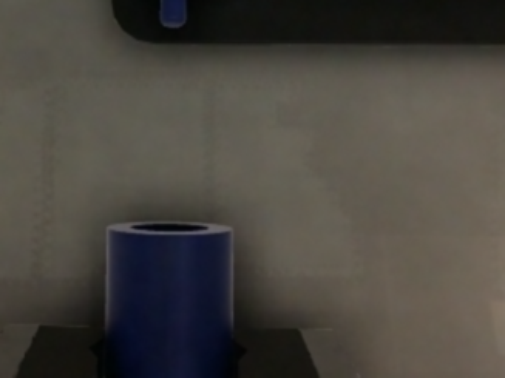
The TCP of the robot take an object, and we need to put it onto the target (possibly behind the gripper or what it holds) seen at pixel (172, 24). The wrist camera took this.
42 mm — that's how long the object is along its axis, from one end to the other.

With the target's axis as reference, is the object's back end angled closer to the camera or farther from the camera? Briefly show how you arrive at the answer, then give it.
If it were straight, the object would be seen about 93° from end-on
It's seen about 95° from end-on
Its back end leans 95 - 93 = 2° farther from the camera, so its leading end points closer to the camera
Answer: farther

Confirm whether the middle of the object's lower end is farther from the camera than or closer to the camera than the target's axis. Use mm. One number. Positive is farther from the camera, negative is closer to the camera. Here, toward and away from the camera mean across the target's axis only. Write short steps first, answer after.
Leading end at (169, 227), target at (172, 24)
Gap along the axis ≈ 32.4 mm
Pushed straight on, it lands at (170, 24)
Its miss has a component of 0.0 px closer to the camera
Scale that way ≈ 1.79 px/mm
Offset = 0.0 / 1.79 = 0.0 mm
Answer: 0.0
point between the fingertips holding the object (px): (168, 370)
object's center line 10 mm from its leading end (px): (169, 300)
